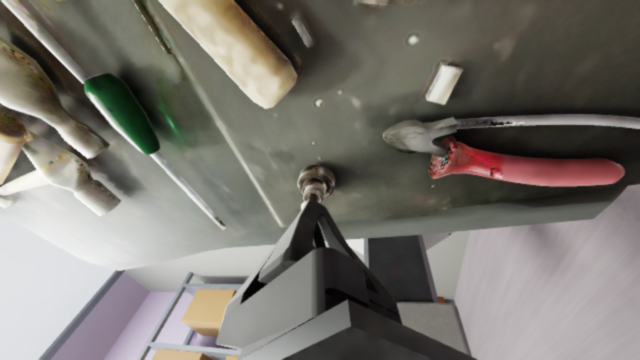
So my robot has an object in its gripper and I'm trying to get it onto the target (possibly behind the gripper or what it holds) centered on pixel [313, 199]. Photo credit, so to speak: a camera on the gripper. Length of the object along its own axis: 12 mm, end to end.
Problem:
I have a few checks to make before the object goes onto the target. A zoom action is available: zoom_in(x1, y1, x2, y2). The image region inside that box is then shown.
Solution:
zoom_in(250, 160, 350, 260)
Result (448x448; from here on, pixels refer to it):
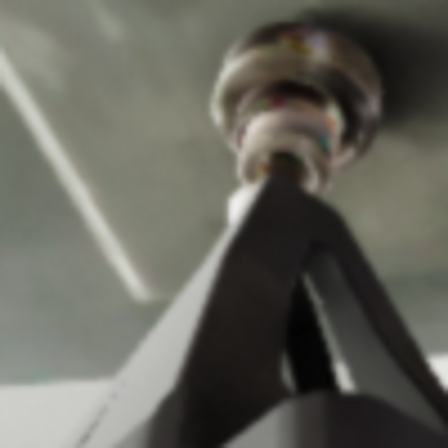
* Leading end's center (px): (263, 201)
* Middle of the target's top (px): (283, 176)
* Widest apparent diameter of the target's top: 95 px
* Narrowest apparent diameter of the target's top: 66 px
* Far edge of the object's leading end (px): (257, 224)
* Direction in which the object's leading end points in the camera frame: [-0.16, -0.67, 0.72]
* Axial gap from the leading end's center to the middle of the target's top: 7.9 mm
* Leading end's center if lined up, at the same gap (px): (276, 210)
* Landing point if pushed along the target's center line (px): (271, 167)
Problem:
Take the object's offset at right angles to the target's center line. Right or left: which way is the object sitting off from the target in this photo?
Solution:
left
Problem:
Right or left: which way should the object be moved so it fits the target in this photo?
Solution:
right
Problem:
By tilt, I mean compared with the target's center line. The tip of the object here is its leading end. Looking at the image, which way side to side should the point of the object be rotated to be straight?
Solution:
Right
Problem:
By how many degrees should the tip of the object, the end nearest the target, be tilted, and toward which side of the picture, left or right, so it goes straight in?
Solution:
17° to the right
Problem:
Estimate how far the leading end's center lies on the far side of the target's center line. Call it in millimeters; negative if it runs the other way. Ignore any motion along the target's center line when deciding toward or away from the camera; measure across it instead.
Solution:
-1.4
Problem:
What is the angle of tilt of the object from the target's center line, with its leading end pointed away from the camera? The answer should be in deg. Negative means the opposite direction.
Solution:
0
